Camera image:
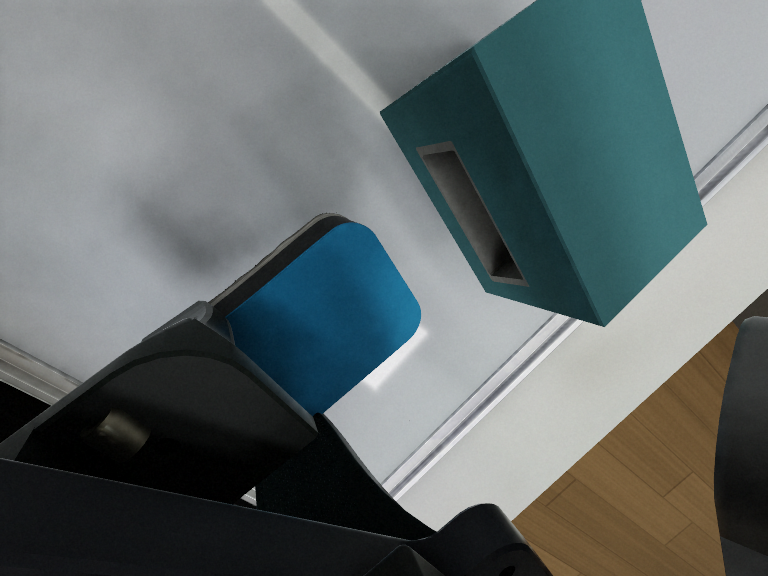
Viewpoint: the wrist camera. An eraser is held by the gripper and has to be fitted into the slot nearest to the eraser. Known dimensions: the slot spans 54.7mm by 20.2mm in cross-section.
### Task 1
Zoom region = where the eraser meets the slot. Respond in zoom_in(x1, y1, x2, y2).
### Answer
zoom_in(220, 10, 580, 370)
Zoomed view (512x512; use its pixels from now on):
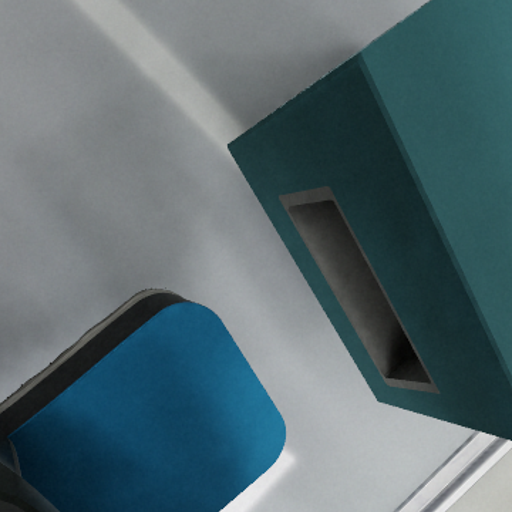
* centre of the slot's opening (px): [360, 298]
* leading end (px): [239, 359]
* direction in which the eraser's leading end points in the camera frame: [0.76, -0.63, 0.17]

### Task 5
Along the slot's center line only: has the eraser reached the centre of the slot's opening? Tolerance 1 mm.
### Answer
no
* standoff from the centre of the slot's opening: 33 mm
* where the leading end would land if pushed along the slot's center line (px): [339, 277]
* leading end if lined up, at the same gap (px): [260, 382]

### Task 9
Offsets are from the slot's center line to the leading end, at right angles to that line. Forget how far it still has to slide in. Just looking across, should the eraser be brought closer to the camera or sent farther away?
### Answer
closer

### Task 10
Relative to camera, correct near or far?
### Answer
Near

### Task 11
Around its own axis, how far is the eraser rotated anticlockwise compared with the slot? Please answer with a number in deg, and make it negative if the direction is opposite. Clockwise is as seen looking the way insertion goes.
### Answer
-10

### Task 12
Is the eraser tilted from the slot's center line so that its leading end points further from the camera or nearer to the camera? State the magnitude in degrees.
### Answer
1 degree nearer

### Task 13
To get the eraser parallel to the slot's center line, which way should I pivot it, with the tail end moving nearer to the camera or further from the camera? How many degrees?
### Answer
1 degree nearer
